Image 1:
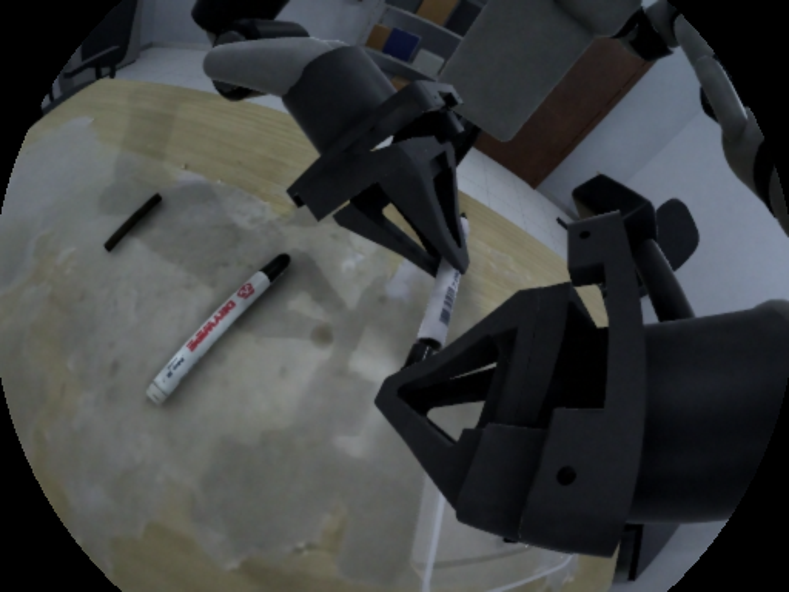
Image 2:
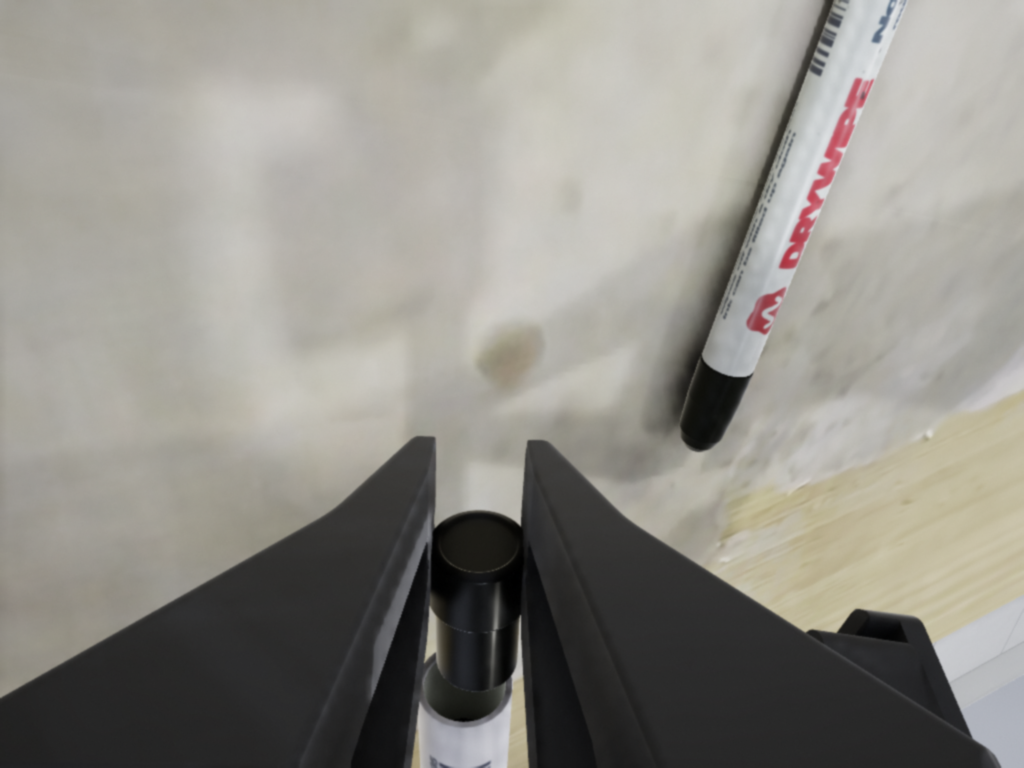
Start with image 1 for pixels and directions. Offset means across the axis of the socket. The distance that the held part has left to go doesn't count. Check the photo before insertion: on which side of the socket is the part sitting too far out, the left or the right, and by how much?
The left, 2.6 mm
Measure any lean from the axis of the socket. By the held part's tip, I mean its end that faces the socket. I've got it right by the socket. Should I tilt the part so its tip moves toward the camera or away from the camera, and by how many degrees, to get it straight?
Tip away from the camera, 2.8°
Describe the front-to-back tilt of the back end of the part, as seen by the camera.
Leaning away from the camera
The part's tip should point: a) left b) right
a
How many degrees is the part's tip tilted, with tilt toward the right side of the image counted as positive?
2.5°
